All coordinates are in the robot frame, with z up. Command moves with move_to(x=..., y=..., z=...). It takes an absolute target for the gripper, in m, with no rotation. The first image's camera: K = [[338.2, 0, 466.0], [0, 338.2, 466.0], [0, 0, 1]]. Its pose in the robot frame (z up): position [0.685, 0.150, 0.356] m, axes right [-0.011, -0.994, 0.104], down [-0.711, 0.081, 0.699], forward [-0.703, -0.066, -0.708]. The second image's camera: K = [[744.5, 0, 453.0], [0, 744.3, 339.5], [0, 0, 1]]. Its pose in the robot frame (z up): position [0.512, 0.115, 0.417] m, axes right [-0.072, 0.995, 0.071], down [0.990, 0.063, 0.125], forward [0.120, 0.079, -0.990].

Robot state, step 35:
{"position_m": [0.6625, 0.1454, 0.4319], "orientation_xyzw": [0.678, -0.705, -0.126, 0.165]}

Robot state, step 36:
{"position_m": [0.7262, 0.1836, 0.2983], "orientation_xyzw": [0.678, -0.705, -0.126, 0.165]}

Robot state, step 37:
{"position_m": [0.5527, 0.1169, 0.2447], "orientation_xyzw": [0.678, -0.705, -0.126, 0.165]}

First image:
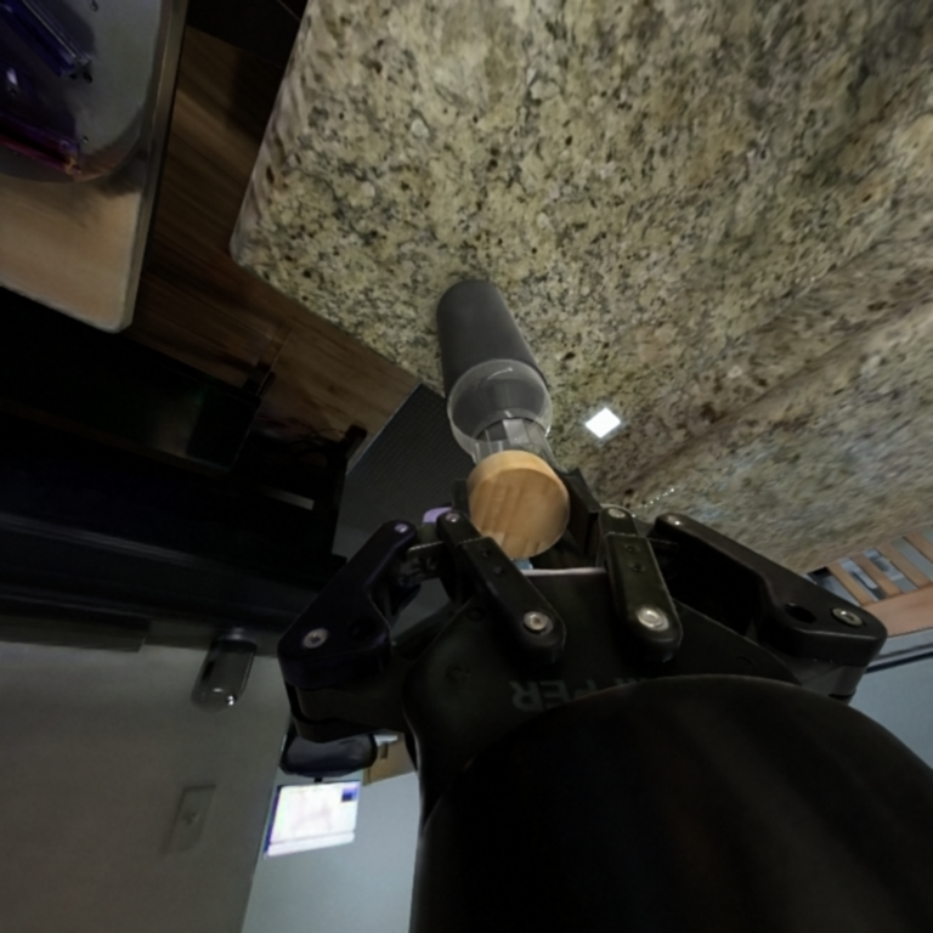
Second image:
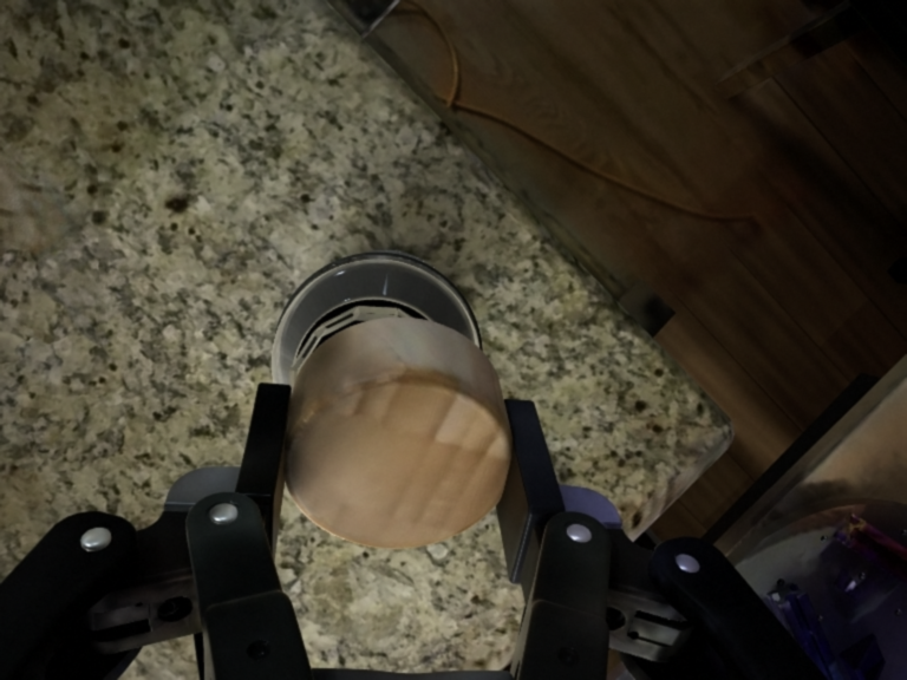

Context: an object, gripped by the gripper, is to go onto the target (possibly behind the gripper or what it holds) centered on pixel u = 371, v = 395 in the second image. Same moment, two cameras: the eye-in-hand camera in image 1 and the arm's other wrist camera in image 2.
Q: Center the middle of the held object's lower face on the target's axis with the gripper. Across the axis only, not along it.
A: move_to(x=0.5539, y=0.1101, z=0.2447)
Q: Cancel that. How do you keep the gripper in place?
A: move_to(x=0.5527, y=0.1169, z=0.2447)
